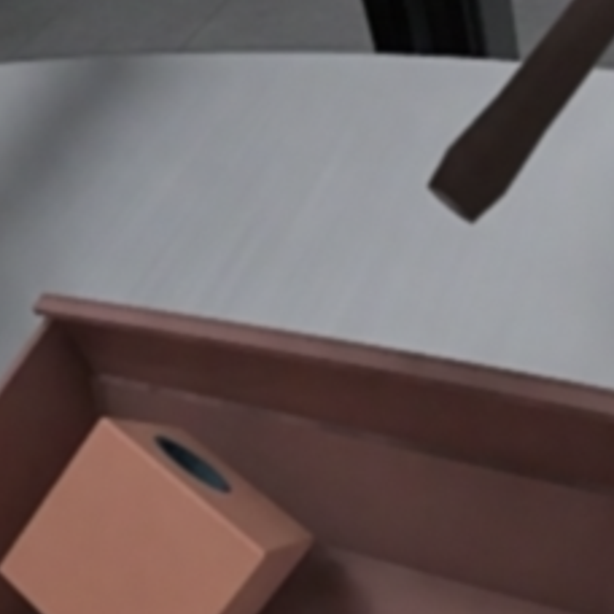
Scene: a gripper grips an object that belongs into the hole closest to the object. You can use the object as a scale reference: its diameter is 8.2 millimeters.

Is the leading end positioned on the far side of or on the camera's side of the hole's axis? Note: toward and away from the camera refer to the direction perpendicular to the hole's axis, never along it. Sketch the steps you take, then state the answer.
Leading end at [450, 204], hole at [192, 463]
Gap along the axis ≈ 42.1 mm
Pushed straight in, it lands at [237, 505]
Its miss has a component of 6.6 px towards the camera
Scale that way ≈ 1.77 px/mm
Offset = 6.6 / 1.77 = 3.7 mm
=> camera's side
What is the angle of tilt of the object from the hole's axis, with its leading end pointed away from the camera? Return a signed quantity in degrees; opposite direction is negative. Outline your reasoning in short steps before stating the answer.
If it were straight, the object would be seen about 102° from end-on
It's seen about 98° from end-on
Its tail end leans 102 - 98 = 4° towards the camera, so its leading end points away from the camera
=> +4
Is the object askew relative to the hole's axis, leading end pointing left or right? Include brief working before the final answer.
Leading end at [450, 204]
30 mm back along its center line: [597, 14]
If it were straight, that would be at [576, 7]
The difference has a component of 20.5 px right
At about 8.54 px/mm, that's 20.5 / 8.54 = 2.4 mm
Its tail end leans asin(2.4 / 30) = 5° that way, so its leading end points left
=> left
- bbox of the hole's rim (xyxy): [160, 440, 224, 487]
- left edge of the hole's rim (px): [160, 440]
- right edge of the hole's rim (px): [224, 487]
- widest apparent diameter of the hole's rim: 79 px
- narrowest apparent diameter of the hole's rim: 16 px
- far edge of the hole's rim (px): [198, 458]
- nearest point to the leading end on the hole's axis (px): [395, 174]
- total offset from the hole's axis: 8.1 mm
